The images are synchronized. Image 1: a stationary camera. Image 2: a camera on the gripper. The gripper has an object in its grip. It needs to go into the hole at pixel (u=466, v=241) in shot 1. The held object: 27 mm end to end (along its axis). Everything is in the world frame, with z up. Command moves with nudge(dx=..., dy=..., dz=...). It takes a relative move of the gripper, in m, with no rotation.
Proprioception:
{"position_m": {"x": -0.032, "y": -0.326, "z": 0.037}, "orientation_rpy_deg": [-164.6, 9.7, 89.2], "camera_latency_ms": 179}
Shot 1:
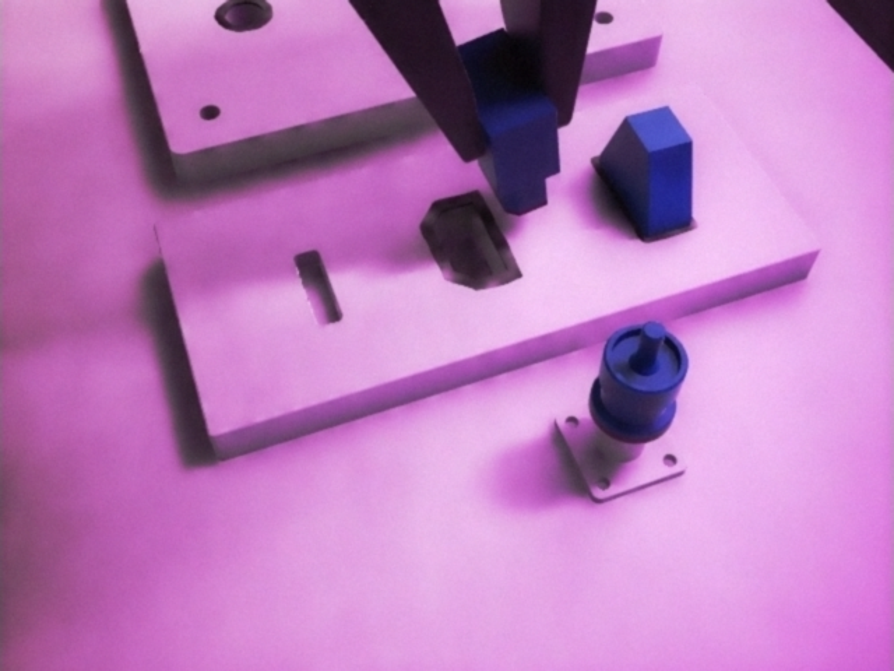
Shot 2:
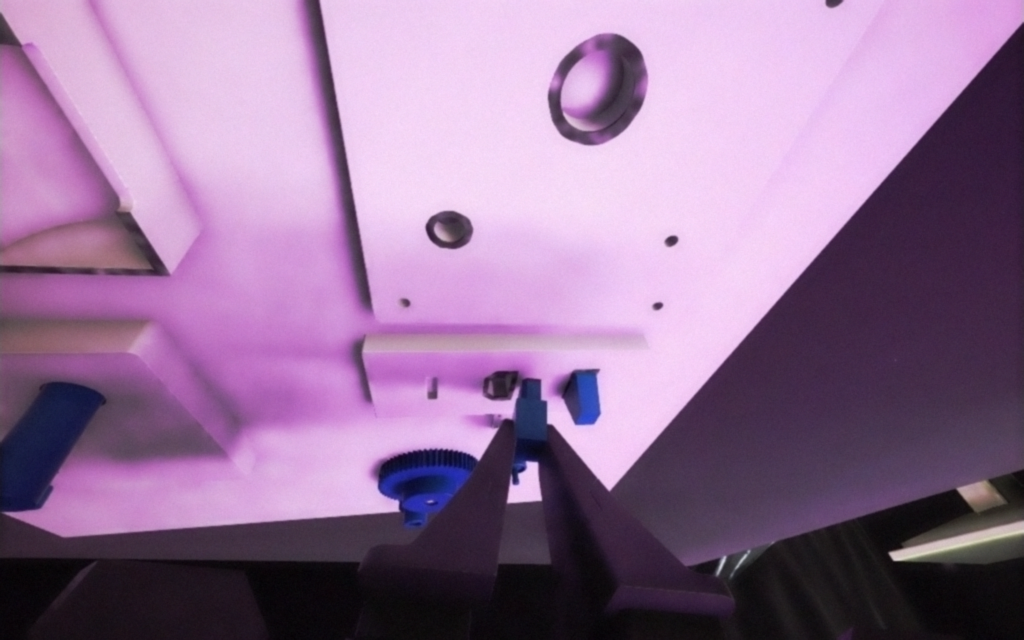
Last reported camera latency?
179 ms
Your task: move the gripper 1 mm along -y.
nudge(dx=0.000, dy=-0.001, dz=0.000)
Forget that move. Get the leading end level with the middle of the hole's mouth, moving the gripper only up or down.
nudge(dx=0.000, dy=0.000, dz=-0.006)
